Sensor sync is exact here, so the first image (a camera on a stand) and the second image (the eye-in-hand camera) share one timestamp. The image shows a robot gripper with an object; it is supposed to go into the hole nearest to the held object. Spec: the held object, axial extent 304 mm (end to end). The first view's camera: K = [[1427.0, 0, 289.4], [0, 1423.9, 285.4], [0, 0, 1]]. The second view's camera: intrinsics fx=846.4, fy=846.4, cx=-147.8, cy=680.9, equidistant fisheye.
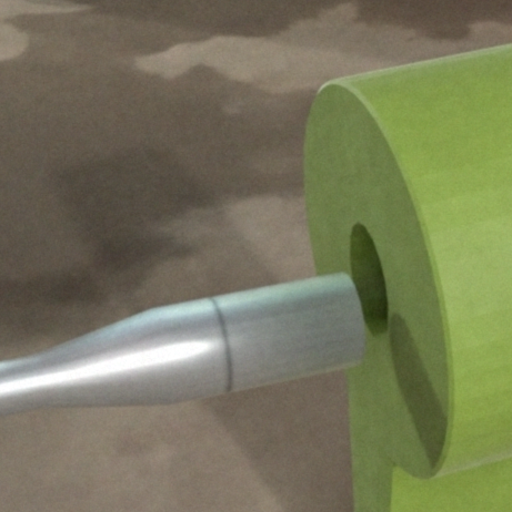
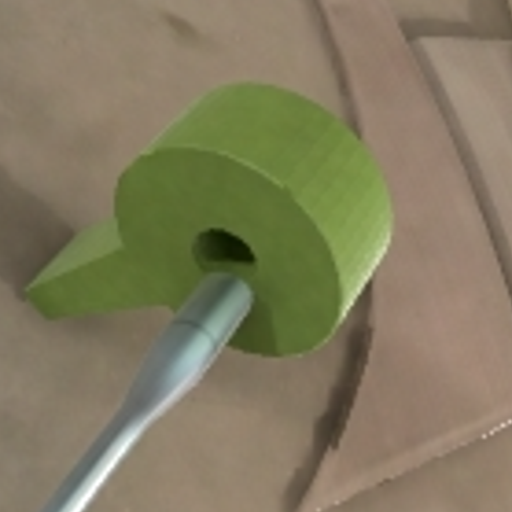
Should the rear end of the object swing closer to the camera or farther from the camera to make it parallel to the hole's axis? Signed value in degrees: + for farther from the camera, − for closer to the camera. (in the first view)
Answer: 1
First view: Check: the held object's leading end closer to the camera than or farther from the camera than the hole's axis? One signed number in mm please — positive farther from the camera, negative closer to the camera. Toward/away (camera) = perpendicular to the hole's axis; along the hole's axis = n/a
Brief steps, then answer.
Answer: The first view: leading end at [351, 318], hole at [368, 281]
The second view: leading end at [227, 292], hole at [223, 258]
Let g be the gap along the axis, d the offset away from the first view's camera, and s the offset downward in the first view
s ≈ 4.9 mm
In the first view it looks 3.8 mm out along the axis: 0.96 g + 0.28 d = 3.8
In the second view it looks 5.9 mm across the axis (right is positive): -0.96 d + 0.27 s = 5.9
Solving: g = 5.3 mm, d = -4.8 mm
So: -4.8
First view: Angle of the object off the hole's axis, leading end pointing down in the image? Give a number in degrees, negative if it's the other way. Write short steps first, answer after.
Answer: Leading end at [351, 318]
50 mm back along its center line: [25, 391]
If it were straight, that would be at [26, 397]
The difference has a component of 5.7 px up in the image
At about 6.92 px/mm, that's 5.7 / 6.92 = 0.8 mm
Its rear end leans asin(0.8 / 50) = 1° that way, so its leading end points down in the image
So: 1
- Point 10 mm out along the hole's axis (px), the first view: [308, 296]
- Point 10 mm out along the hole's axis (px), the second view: [205, 280]
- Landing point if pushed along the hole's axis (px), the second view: [236, 280]
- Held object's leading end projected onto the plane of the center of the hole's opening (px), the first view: [384, 310]
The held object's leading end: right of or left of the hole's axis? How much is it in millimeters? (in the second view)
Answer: 5.9 mm right
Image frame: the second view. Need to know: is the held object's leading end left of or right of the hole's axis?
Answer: Right
